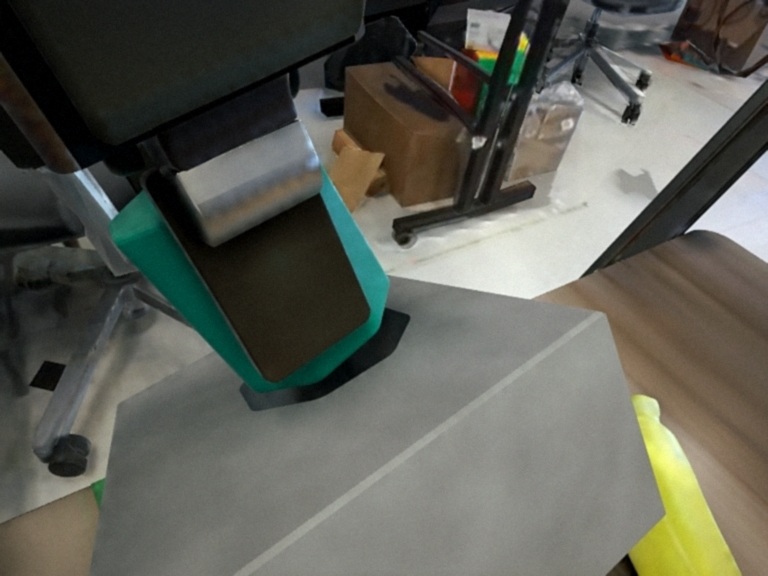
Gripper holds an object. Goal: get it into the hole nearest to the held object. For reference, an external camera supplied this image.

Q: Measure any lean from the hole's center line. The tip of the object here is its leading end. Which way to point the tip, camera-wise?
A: Toward the camera.

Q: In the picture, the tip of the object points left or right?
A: right

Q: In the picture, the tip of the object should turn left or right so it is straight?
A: left
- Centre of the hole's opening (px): [324, 352]
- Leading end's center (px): [312, 323]
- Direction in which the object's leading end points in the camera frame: [0.44, 0.72, 0.54]
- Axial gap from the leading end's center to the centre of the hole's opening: 7.4 mm
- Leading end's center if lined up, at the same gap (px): [310, 324]
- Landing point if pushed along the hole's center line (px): [326, 351]
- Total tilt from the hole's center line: 18°
